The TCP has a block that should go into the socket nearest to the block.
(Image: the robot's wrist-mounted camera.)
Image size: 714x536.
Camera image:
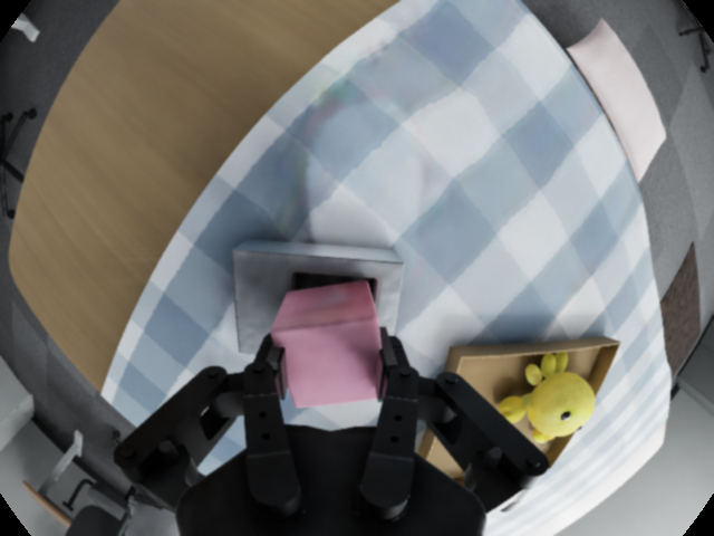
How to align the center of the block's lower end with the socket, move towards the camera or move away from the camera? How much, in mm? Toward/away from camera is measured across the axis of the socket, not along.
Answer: 5 mm towards
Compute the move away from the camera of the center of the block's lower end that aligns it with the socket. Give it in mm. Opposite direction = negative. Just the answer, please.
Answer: -5
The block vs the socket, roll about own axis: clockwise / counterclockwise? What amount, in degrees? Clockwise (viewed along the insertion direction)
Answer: 13.2° counterclockwise
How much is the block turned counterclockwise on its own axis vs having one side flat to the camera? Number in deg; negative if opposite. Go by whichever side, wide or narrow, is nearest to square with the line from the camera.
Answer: 11.5
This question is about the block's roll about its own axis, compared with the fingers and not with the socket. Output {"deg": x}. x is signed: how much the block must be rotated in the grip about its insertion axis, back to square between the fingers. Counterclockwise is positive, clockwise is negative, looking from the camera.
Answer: {"deg": -11.0}
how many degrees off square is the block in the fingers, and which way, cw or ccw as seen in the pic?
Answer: 11.0° ccw
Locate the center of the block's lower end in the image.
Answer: [333, 321]
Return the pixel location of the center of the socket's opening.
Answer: [332, 314]
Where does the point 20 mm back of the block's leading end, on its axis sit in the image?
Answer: [332, 337]
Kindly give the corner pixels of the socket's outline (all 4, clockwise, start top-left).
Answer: [291, 271], [378, 278], [368, 351], [291, 345]
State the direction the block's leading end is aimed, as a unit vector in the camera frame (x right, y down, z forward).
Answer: [-0.06, -0.28, 0.96]
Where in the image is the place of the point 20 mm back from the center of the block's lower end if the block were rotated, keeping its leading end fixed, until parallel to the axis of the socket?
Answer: [331, 338]
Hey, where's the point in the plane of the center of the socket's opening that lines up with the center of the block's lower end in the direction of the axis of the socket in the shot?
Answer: [333, 321]
